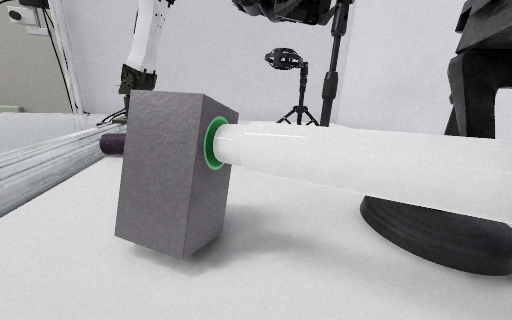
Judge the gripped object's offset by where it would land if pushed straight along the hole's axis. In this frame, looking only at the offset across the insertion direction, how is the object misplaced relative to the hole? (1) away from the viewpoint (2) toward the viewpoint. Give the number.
2
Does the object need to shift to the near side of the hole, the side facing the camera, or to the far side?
far
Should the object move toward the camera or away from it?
away
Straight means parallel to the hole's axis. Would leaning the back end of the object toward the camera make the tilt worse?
Yes
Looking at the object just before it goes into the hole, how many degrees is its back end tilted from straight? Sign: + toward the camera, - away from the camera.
+3°
